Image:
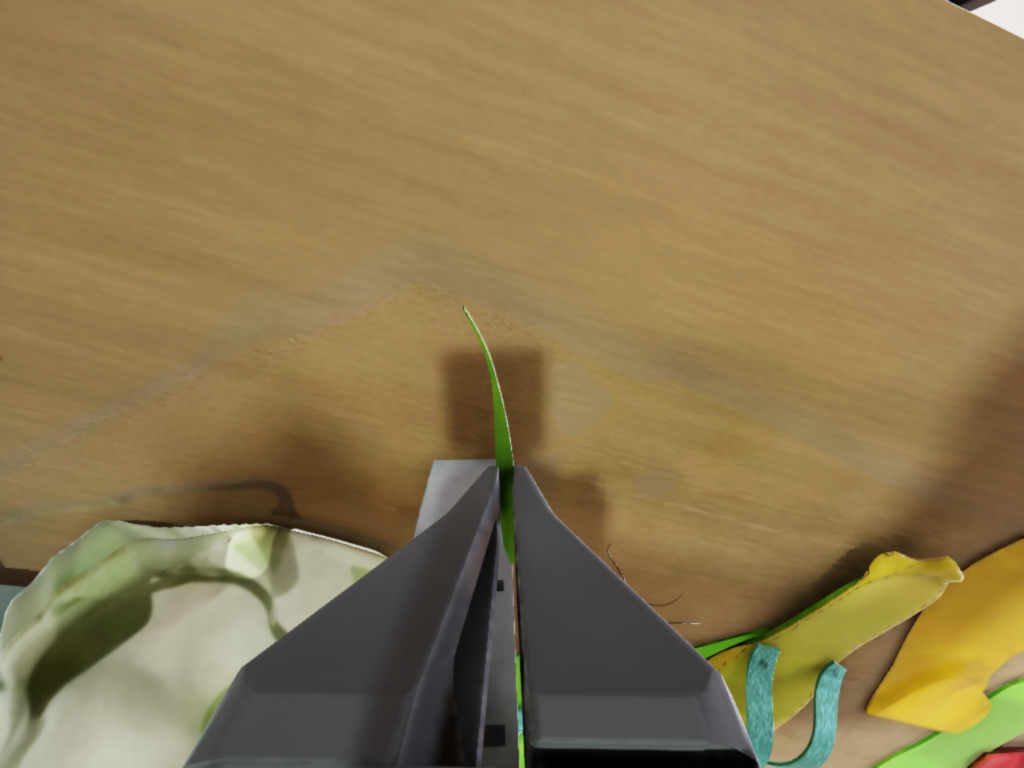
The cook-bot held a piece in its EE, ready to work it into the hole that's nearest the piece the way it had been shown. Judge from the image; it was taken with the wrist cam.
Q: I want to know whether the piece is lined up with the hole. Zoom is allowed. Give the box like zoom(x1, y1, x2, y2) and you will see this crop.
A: zoom(440, 460, 580, 600)
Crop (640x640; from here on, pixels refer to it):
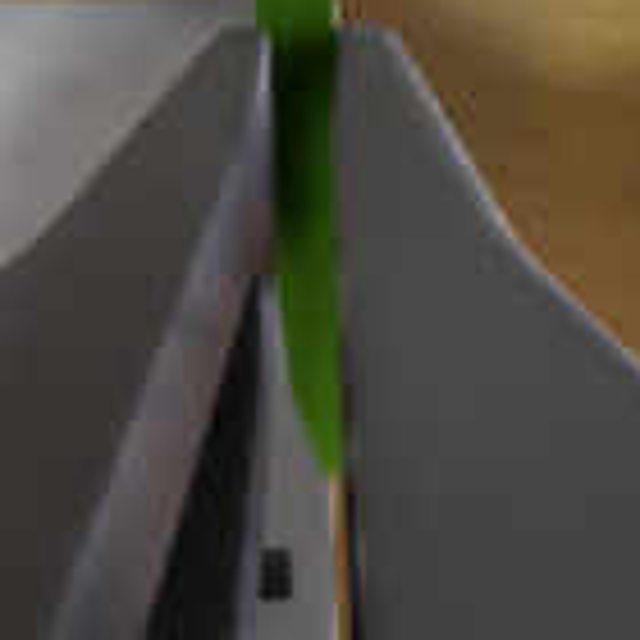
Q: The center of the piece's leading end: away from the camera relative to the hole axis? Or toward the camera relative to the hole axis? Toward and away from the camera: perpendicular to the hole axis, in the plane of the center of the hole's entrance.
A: toward
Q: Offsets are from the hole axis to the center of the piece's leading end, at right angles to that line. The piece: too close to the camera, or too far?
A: Too close
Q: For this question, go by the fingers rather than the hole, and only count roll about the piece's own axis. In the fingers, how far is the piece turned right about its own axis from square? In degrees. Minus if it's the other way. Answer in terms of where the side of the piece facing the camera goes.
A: +2.0
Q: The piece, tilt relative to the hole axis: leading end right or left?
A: right
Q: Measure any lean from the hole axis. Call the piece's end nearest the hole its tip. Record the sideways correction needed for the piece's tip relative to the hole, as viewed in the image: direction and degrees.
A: Left, 5.2°
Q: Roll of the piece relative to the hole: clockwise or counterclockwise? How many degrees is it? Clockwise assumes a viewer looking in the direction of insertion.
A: clockwise, 1.1 deg
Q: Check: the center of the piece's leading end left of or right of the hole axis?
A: right
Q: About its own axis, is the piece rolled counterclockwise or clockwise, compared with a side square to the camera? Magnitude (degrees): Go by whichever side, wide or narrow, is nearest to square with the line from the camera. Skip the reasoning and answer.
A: clockwise, 4.7 deg
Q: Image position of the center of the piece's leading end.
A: (338, 460)
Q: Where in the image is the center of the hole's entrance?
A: (238, 575)
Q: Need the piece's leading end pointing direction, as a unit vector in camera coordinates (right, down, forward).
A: [0.09, 0.91, 0.41]
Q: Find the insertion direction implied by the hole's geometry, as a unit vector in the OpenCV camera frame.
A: [0.00, 0.92, 0.40]
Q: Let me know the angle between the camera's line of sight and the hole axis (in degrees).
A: 39.3 deg
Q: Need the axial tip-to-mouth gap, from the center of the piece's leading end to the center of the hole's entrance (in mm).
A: 12 mm
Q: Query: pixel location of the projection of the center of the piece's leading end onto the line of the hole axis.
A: (235, 448)
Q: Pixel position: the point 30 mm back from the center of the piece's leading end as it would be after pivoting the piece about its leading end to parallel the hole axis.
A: (340, 106)
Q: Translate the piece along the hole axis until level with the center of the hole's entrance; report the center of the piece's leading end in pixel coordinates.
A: (337, 587)
